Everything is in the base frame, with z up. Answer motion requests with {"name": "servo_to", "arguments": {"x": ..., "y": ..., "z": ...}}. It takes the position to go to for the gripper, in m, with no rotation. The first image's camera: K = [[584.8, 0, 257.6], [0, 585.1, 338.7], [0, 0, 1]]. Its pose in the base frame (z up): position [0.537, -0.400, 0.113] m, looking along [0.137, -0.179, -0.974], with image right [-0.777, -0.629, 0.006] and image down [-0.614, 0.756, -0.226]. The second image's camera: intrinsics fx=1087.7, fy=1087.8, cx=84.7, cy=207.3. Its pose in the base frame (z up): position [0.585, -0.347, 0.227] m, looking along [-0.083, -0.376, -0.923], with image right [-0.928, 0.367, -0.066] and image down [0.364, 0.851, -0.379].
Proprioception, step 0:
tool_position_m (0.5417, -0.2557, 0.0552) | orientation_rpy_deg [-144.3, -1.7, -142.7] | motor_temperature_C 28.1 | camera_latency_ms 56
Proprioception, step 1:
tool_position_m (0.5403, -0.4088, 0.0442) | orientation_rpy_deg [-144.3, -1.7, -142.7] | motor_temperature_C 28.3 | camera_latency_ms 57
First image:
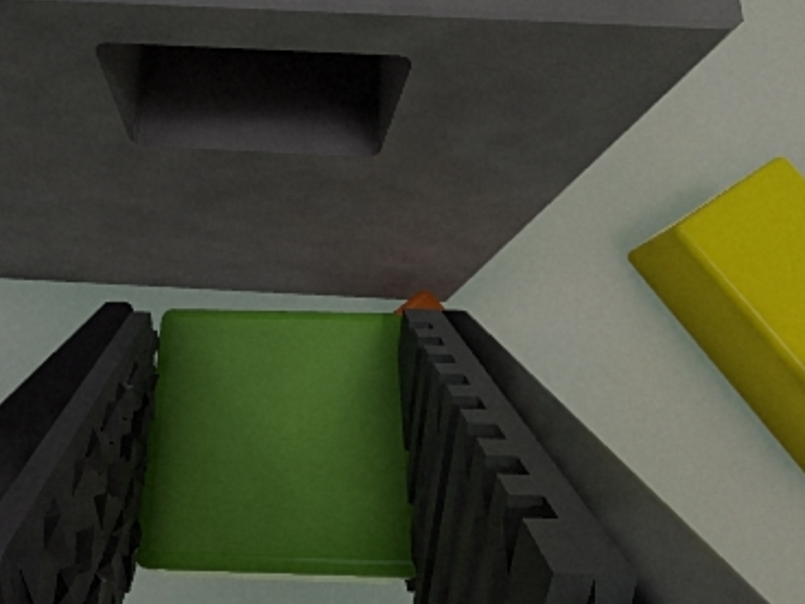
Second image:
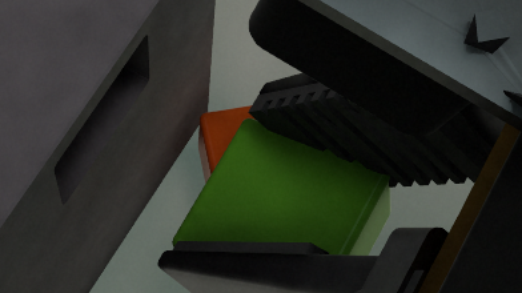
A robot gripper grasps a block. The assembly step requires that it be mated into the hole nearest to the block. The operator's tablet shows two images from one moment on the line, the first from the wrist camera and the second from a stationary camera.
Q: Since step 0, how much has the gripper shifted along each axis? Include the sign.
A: (-0.0014, -0.1531, -0.0110)
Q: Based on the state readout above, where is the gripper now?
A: (0.5403, -0.4088, 0.0442)
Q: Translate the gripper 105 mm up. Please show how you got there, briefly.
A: Now at (0.5403, -0.4088, 0.0442)
Move by (0.0000, 0.0000, 0.1050)
x: 0.5403 + 0.0000 = 0.5403
y: -0.4088 + 0.0000 = -0.4088
z: 0.0442 + 0.1050 = 0.1492
Final answer: {"name": "servo_to", "arguments": {"x": 0.5403, "y": -0.4088, "z": 0.1492}}
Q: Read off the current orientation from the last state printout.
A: [-144.3, -1.7, -142.7]
